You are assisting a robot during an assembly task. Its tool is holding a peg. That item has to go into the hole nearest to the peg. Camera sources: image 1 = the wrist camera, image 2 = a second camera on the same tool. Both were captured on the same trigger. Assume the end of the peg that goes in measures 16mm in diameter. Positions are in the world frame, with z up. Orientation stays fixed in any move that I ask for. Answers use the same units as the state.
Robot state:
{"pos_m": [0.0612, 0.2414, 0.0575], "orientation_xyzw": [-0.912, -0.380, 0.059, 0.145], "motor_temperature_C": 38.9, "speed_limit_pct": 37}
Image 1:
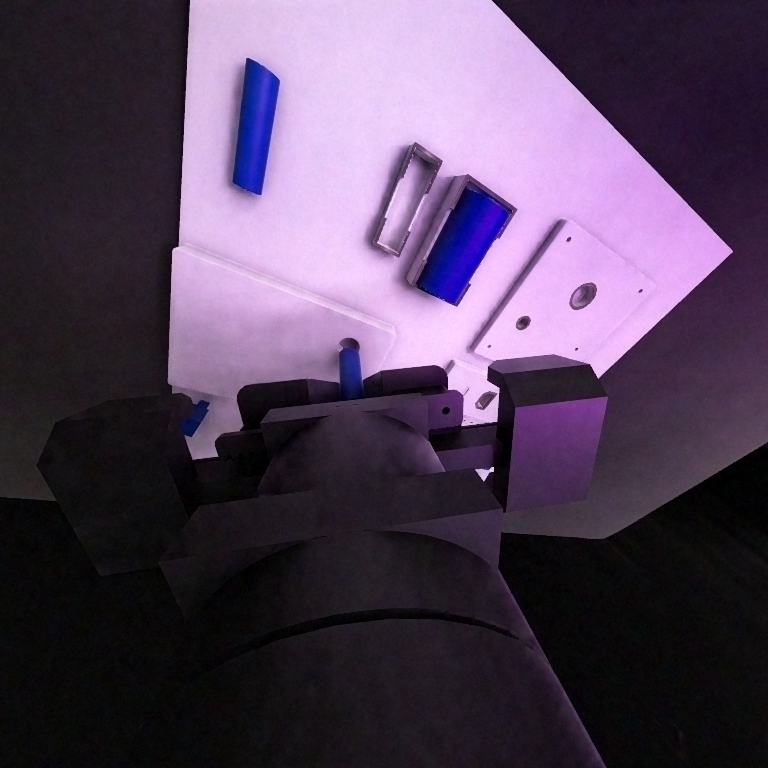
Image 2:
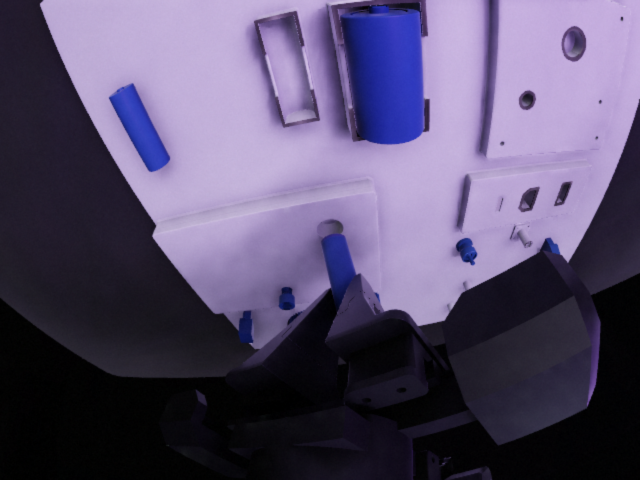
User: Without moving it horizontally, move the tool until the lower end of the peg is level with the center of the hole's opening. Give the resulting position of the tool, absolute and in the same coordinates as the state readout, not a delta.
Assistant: [0.0612, 0.2414, 0.0497]
